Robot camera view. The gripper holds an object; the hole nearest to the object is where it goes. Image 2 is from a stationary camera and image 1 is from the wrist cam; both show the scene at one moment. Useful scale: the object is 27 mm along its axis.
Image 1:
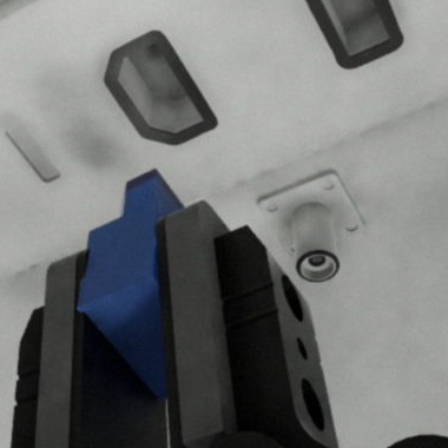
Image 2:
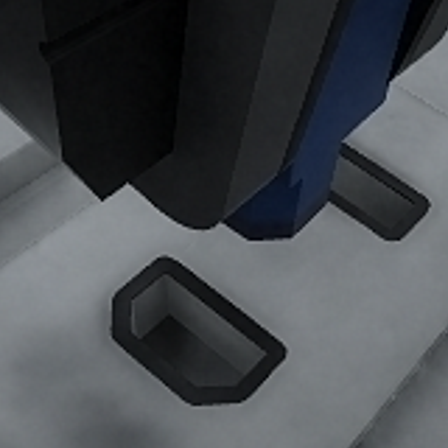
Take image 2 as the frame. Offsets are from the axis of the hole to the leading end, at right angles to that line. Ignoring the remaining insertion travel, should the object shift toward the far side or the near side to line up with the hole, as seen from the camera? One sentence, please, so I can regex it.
It should shift toward the far side.

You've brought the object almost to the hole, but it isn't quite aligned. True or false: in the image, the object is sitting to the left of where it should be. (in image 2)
False
